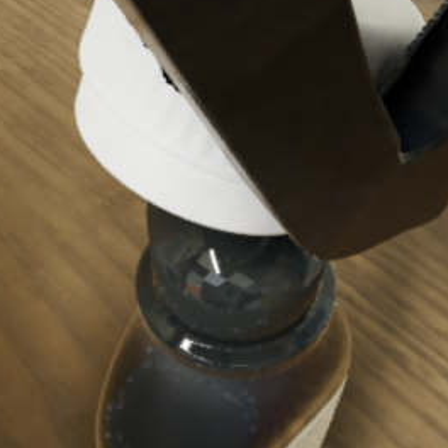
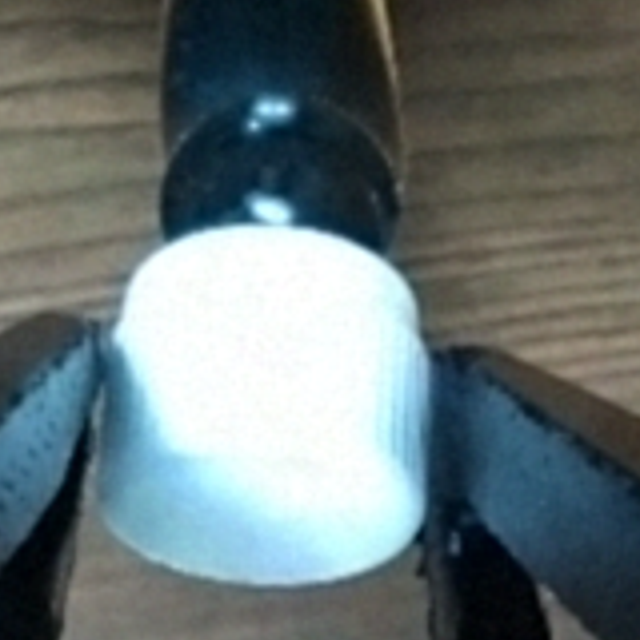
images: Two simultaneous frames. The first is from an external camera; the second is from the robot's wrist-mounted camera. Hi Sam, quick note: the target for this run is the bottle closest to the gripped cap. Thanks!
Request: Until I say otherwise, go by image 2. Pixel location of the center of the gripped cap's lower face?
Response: [271, 312]

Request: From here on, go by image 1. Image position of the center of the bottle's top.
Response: [241, 210]

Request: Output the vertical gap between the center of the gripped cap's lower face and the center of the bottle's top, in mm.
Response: 14.0 mm

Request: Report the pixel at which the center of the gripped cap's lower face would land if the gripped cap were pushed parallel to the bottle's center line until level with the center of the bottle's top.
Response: [209, 227]

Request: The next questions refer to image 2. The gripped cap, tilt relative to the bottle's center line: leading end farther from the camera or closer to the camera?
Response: closer

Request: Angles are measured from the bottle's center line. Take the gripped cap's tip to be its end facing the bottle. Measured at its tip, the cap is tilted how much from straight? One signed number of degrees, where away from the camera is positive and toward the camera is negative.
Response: -23°

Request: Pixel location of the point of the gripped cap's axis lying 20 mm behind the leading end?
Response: [259, 505]

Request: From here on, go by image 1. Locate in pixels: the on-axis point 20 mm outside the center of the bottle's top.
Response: [249, 85]

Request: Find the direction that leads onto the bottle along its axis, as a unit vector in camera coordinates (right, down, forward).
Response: [-0.07, 0.62, 0.78]

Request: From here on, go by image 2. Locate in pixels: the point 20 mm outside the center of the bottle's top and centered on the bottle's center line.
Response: [269, 391]

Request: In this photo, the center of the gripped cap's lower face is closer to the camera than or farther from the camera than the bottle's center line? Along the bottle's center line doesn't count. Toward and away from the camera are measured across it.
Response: closer

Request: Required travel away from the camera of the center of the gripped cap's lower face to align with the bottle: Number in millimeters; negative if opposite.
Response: 4.9

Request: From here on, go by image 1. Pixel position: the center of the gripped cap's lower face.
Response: [209, 145]

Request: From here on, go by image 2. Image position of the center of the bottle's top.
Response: [275, 278]

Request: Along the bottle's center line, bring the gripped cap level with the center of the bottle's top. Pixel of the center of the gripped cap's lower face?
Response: [275, 240]
